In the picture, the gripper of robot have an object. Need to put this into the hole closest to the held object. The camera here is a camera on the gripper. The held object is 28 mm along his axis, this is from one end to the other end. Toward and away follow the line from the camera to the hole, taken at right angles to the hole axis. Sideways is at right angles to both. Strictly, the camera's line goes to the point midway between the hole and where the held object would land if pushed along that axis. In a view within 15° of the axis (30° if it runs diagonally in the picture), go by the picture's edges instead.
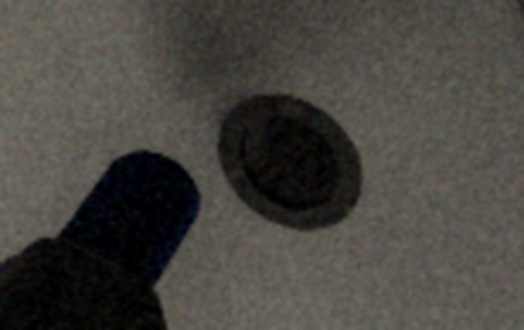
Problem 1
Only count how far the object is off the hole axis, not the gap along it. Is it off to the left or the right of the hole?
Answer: left

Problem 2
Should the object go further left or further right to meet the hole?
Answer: right

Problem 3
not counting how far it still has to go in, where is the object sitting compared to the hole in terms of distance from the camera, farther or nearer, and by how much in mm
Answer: farther, 4.2 mm

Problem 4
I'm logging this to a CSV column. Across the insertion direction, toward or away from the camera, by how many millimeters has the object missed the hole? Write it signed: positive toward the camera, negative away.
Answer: -4.2

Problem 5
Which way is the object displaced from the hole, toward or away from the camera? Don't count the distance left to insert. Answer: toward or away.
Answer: away

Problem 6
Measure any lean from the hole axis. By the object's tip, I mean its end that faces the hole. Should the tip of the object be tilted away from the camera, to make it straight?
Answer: No

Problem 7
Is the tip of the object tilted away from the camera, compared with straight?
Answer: Yes

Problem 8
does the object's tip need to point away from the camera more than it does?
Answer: no

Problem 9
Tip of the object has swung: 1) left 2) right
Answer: 1

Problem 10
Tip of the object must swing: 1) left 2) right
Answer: 2

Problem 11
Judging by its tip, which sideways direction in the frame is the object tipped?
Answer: Left
